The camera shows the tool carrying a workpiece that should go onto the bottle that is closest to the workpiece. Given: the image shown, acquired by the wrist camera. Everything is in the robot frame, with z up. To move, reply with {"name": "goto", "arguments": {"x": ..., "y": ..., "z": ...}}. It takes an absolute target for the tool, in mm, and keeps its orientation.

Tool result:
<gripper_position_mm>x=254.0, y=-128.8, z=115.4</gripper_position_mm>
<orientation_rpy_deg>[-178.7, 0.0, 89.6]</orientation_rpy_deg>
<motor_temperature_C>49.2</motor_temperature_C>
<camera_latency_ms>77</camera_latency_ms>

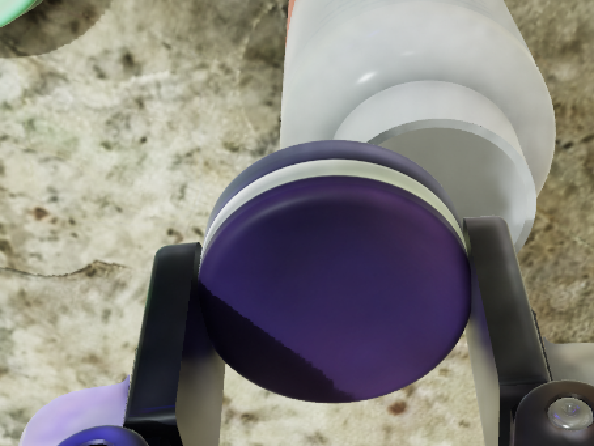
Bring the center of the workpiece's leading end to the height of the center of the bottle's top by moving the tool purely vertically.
{"name": "goto", "arguments": {"x": 254.0, "y": -128.8, "z": 108.4}}
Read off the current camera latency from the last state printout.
77 ms
